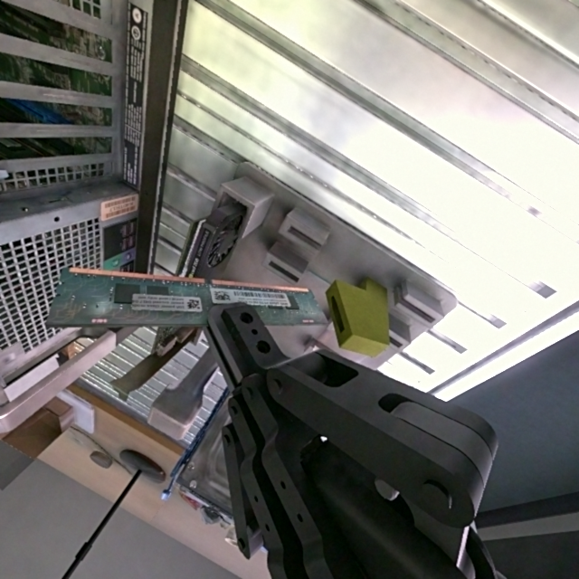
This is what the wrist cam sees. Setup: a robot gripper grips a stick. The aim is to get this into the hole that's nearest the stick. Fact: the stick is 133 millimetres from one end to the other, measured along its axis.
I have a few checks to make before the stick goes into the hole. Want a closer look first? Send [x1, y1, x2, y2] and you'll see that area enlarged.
[140, 200, 370, 430]
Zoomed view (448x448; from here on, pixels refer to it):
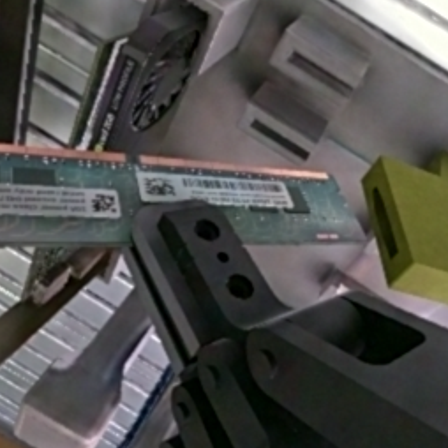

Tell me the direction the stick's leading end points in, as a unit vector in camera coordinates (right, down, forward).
[0.83, 0.07, 0.55]

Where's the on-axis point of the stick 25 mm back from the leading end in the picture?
[288, 204]

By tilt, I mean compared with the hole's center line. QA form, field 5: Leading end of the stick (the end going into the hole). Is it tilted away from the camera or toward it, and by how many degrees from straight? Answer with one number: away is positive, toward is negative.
13°

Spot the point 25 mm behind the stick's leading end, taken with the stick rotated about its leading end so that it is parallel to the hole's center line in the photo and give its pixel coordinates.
[284, 186]

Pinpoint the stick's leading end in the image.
[348, 207]

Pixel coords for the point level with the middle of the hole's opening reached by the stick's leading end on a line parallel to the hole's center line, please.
[384, 219]

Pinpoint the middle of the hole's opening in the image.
[383, 220]

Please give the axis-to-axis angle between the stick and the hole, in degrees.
18°
